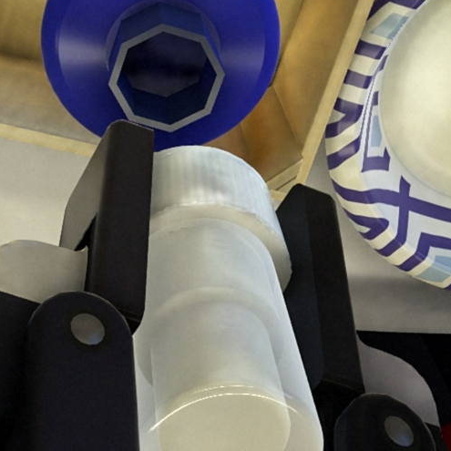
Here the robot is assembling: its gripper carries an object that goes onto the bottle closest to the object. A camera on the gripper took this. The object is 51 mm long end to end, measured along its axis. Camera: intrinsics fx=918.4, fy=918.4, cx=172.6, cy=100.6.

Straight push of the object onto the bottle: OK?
Not yet. Move the object 11.9 mm toward the camera. Then guide it straight on.
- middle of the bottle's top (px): x=166, y=79
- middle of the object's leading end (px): x=189, y=221
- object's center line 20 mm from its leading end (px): x=201, y=295
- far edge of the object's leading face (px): x=198, y=291
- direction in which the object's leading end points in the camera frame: [-0.07, -0.40, 0.91]
